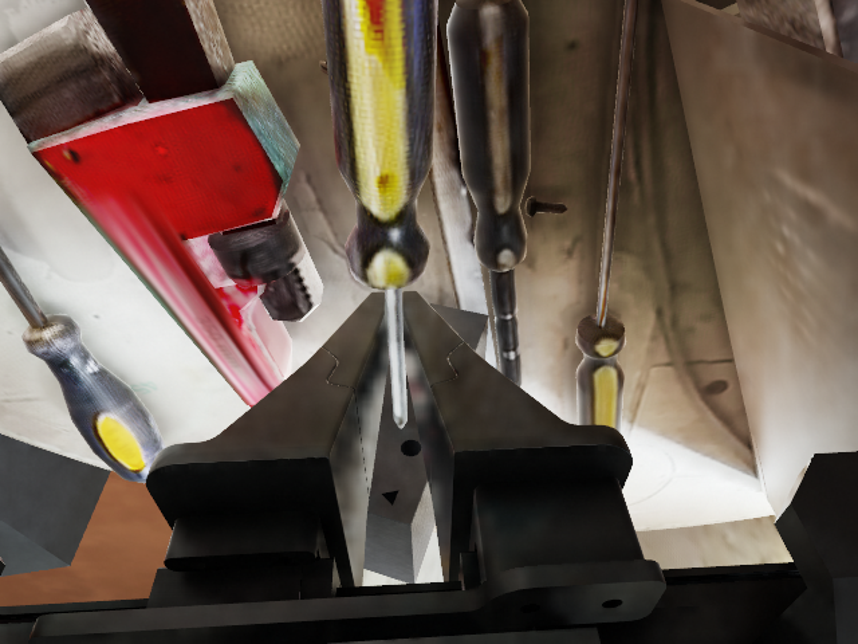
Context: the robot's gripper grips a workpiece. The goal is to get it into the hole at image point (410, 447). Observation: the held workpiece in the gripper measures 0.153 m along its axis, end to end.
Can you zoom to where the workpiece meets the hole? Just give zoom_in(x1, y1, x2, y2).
zoom_in(330, 350, 470, 490)
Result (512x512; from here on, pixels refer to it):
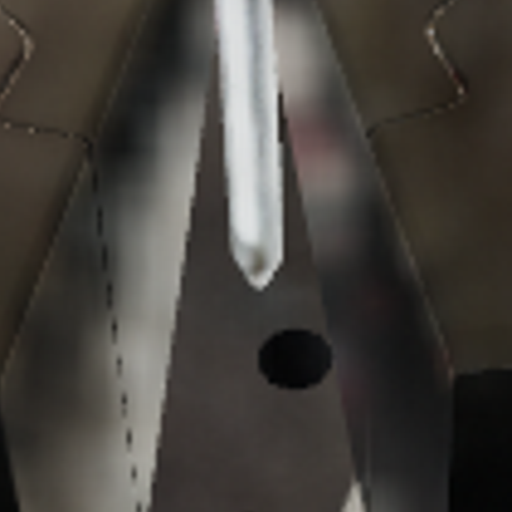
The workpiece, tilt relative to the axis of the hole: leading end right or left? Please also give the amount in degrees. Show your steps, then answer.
Leading end at [259, 280]
30 mm back along its center line: [252, 49]
If it were straight, that would be at [243, 46]
The difference has a component of 8.9 px right
At about 12.64 px/mm, that's 8.9 / 12.64 = 0.7 mm
Its rear end leans asin(0.7 / 30) = 1° that way, so its leading end points left
Final answer: Left, 1°
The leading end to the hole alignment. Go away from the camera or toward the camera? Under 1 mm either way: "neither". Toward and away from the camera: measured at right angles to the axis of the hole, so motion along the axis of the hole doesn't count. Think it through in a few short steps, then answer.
Leading end at [259, 280], hole at [295, 358]
Gap along the axis ≈ 0.1 mm
Pushed straight in, it lands at [259, 281]
Its miss has a component of 80.0 px away from the camera
Scale that way ≈ 9.48 px/mm
Offset = 80.0 / 9.48 = 8.4 mm
Final answer: Toward
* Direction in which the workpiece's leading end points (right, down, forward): [-0.02, 0.73, 0.69]
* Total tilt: 2°
